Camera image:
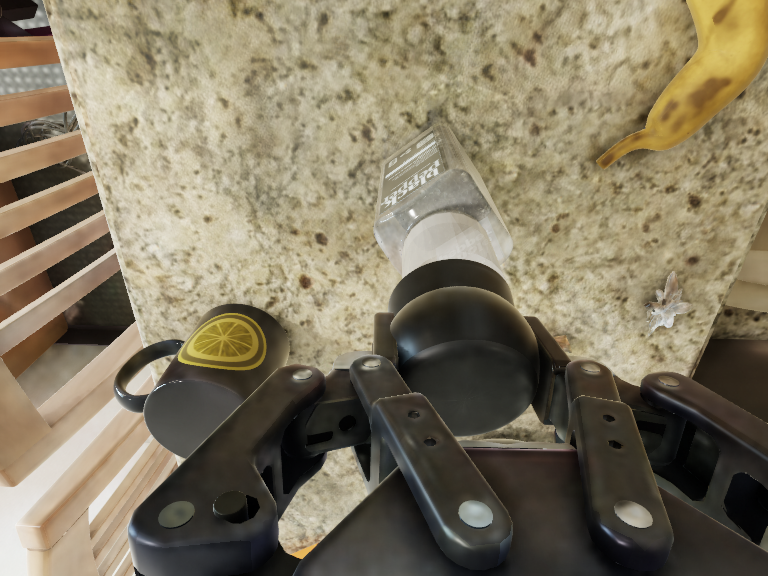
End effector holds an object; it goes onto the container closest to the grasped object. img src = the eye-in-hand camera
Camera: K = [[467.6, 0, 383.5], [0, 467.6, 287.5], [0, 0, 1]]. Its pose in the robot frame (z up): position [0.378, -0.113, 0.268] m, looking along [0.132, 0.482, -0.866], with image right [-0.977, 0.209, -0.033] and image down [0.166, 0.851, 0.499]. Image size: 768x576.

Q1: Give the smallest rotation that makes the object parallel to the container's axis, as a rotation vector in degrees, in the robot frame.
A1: [9, 0, 0]

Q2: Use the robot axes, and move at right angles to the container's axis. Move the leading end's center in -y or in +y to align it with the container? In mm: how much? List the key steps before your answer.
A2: Move right ≈ 2.8 mm, along [-1.00, -0.01, 0.00]
Move away from the camera ≈ -0.1 mm, along [-0.01, 1.00, 0.00]
y: 2.8 × -0.01 + -0.1 × 1.0 = -0.1 mm
Answer: 0.1 mm -y

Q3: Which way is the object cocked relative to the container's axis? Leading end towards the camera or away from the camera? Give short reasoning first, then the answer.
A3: Leading end at (449, 309)
30 mm back along its center line: (459, 367)
If it were straight, that would be at (457, 357)
The difference has a component of 10.6 px away from the camera
At about 2.36 px/mm, that's 10.6 / 2.36 = 4.5 mm
Its rear end leans asin(4.5 / 30) = 9° that way, so its leading end points towards the camera
Answer: towards

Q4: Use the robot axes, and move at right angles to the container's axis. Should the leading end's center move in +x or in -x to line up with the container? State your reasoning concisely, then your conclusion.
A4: Move right ≈ 2.8 mm, along [-1.00, -0.01, 0.00]
Move away from the camera ≈ -0.1 mm, along [-0.01, 1.00, 0.00]
x: 2.8 × -1.0 + -0.1 × -0.01 = -2.8 mm
Answer: -x

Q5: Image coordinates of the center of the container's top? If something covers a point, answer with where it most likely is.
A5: (455, 299)

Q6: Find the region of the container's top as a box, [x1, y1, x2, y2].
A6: [402, 251, 509, 341]

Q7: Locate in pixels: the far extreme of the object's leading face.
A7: (457, 351)

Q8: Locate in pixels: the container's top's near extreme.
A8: (447, 252)

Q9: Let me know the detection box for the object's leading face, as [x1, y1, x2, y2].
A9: [388, 258, 512, 352]

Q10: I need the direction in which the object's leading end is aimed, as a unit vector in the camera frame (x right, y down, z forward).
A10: [0.00, -0.62, 0.78]

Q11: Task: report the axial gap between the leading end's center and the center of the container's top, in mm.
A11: 6.1

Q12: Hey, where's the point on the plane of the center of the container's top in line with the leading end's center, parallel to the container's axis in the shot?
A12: (448, 300)
